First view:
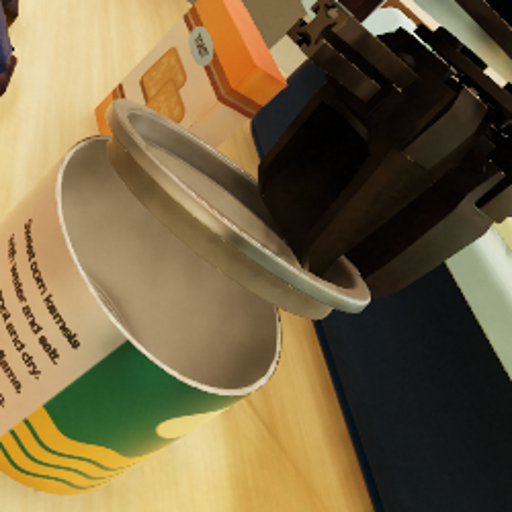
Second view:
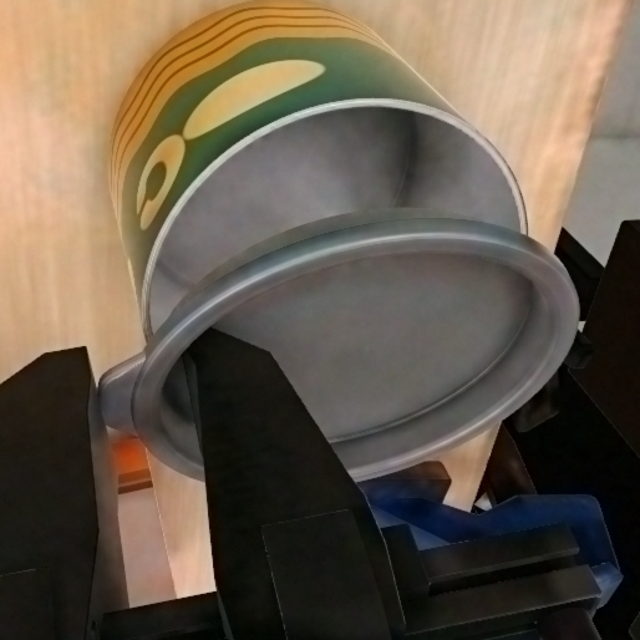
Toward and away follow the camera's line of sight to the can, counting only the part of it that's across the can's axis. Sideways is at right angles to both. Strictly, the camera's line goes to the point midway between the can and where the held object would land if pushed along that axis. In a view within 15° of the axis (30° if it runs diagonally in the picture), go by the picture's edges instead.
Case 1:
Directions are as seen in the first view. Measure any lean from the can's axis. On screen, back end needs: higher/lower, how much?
Lower, 12°
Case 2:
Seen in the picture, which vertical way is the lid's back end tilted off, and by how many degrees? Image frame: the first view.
Up, 12°
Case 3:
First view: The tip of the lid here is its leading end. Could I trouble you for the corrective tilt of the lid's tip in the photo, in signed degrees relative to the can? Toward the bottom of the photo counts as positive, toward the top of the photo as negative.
-12°
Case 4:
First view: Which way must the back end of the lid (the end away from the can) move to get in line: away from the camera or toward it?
Toward it
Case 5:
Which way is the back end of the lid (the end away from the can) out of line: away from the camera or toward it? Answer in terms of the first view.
Away from the camera
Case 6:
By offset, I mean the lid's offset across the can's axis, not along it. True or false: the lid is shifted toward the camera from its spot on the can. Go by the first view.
False
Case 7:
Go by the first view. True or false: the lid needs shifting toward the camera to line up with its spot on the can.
True
